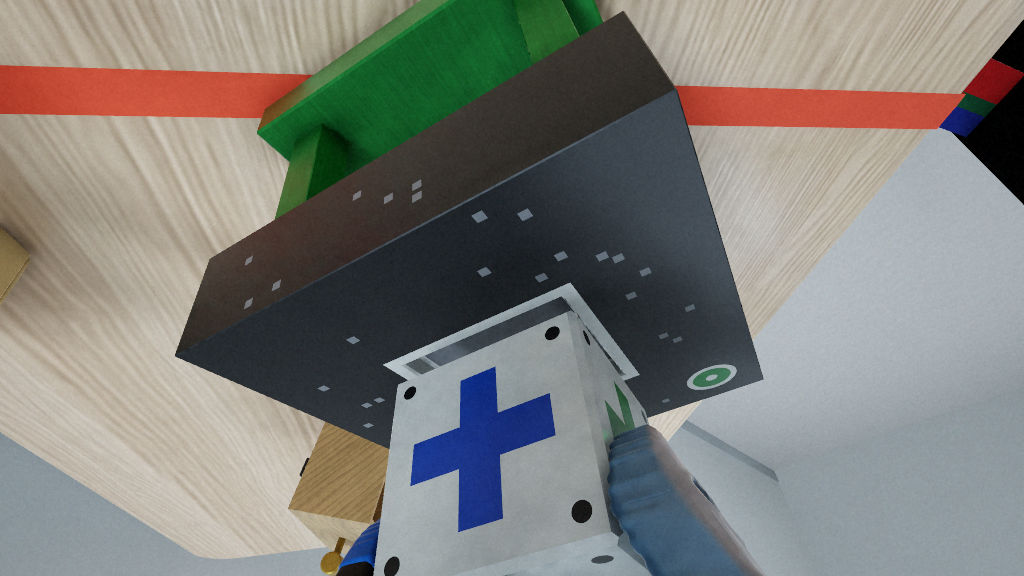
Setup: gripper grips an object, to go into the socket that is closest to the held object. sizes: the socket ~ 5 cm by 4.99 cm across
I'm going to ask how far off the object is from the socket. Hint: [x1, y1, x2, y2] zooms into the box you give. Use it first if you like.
[230, 16, 790, 576]
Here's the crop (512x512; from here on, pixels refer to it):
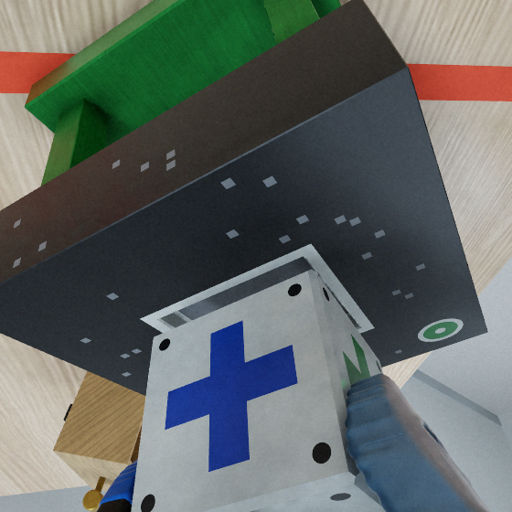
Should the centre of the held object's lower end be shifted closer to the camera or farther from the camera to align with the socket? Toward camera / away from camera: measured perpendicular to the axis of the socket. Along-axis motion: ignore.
Farther
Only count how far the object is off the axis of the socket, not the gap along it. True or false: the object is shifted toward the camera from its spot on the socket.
True
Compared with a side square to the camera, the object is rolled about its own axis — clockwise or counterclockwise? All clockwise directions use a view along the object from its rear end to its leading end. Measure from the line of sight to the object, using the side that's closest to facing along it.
Counterclockwise
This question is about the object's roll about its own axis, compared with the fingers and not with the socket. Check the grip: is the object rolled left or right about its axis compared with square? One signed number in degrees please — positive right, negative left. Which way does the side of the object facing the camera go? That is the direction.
+1
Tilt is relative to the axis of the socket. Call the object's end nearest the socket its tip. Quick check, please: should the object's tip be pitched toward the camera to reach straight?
Yes
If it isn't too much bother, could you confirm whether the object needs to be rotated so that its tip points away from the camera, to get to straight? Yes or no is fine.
No
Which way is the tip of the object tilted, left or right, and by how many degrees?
Right, 3 degrees
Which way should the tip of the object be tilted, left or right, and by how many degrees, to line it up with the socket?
Left, 3 degrees
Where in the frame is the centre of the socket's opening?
x=266, y=323
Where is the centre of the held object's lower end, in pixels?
x=271, y=347
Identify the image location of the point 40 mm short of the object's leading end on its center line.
x=287, y=501
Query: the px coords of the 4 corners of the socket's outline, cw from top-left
x=158, y=319, x=303, y=256, x=360, y=327, x=240, y=371
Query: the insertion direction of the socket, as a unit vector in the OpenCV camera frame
[-0.13, -0.76, 0.64]
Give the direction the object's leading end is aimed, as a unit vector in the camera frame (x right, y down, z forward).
[-0.06, -0.68, 0.73]
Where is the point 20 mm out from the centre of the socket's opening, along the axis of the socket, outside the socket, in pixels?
x=275, y=380
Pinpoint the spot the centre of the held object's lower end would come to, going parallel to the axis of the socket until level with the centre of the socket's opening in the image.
x=263, y=298
